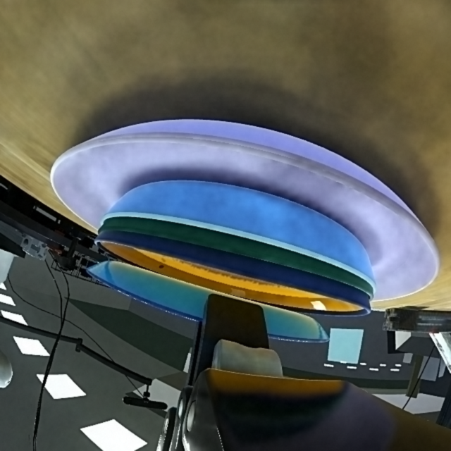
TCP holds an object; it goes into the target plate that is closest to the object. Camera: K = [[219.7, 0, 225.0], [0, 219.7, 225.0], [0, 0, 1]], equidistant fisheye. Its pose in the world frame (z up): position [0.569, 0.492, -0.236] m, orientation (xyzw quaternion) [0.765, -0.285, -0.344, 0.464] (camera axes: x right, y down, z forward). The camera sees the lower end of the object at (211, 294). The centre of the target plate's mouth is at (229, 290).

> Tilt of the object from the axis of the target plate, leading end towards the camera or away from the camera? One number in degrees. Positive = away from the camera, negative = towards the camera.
0.6
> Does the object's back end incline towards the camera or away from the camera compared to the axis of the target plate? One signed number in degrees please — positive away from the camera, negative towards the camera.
-0.6
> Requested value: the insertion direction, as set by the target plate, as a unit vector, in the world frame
[0.00, 0.00, -1.00]
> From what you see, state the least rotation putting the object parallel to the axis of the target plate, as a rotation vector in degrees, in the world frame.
[1, 0, 0]
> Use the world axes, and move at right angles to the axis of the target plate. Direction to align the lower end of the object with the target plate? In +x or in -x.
+x
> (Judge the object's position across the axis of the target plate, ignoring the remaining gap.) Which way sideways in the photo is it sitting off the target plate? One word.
left
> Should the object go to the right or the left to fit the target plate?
It should go to the right.
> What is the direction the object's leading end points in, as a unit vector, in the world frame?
[0.00, -0.01, -1.00]
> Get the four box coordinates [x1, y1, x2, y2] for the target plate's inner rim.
[99, 240, 367, 315]
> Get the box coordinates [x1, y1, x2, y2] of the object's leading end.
[114, 258, 312, 316]
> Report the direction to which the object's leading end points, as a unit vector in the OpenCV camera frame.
[0.27, -0.90, 0.34]
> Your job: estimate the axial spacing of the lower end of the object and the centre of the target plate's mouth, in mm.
5 mm
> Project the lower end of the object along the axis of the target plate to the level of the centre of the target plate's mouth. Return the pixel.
(213, 287)
